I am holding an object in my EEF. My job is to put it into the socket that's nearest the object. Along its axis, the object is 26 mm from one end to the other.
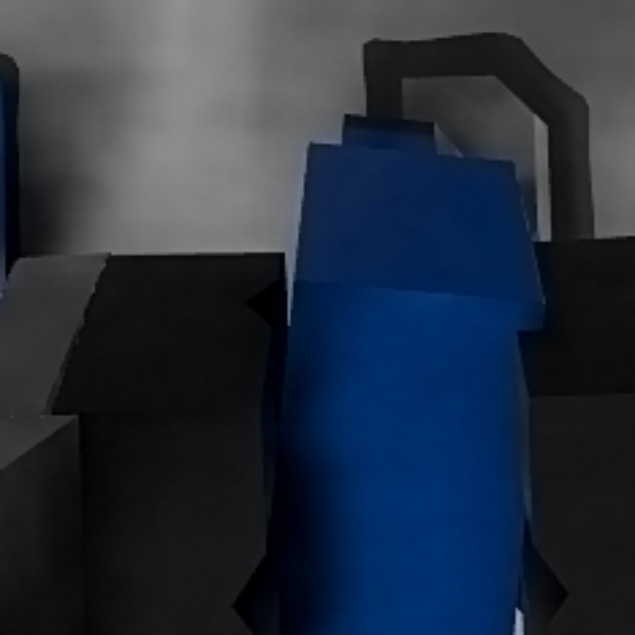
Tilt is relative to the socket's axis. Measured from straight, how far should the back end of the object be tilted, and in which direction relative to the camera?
4°, toward the camera

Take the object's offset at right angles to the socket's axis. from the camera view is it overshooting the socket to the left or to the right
to the left

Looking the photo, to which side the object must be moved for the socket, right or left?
Right
